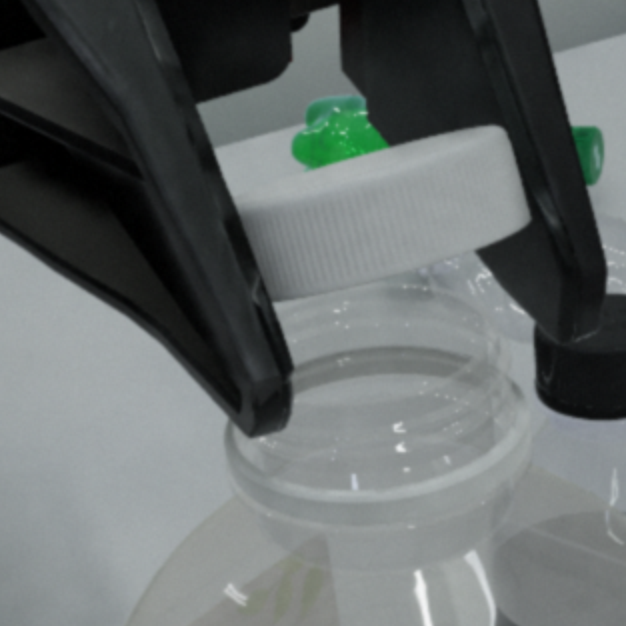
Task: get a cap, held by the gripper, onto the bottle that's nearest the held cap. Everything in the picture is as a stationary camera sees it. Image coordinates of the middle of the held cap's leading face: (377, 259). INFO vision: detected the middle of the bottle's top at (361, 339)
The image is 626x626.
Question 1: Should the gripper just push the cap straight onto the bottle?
No. Tilt the cap's top 7.9 degrees right and 16.7 degrees to the near side, pivoting on its leading end. Move the cap 3.3 mm left and 1.2 mm to the near side. Then guide it straight on.
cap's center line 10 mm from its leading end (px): (357, 185)
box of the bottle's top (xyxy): [231, 282, 498, 405]
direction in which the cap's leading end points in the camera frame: [0.29, 0.95, 0.13]
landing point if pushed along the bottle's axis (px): (386, 332)
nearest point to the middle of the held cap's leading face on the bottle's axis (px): (352, 266)
